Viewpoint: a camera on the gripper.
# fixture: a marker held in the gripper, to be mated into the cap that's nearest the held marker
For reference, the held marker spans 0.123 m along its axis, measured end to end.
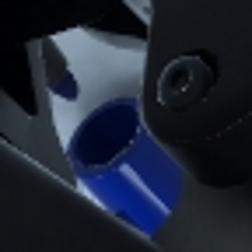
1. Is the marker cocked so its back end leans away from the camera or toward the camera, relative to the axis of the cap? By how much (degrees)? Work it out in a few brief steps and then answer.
If it were straight, the marker would be seen about 58° from end-on
It's seen about 54° from end-on
Its back end leans 58 - 54 = 4° toward the camera, so its leading end points away from the camera
Final answer: Toward, 4 degrees
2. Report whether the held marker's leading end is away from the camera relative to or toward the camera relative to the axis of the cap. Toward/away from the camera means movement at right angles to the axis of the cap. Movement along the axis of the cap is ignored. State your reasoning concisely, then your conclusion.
Leading end at [76, 97], cap at [106, 135]
Gap along the axis ≈ 11.0 mm
Pushed straight in, it lands at [113, 139]
Its miss has a component of 7.9 px toward the camera
Scale that way ≈ 3.34 px/mm
Offset = 7.9 / 3.34 = 2.4 mm
Final answer: Toward
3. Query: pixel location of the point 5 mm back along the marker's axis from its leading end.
[59, 79]
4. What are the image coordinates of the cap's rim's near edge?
[121, 152]
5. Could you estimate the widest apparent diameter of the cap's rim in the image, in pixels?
78 px
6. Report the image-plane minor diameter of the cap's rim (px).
45 px
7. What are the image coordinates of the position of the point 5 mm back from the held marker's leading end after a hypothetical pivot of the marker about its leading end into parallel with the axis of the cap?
[58, 78]
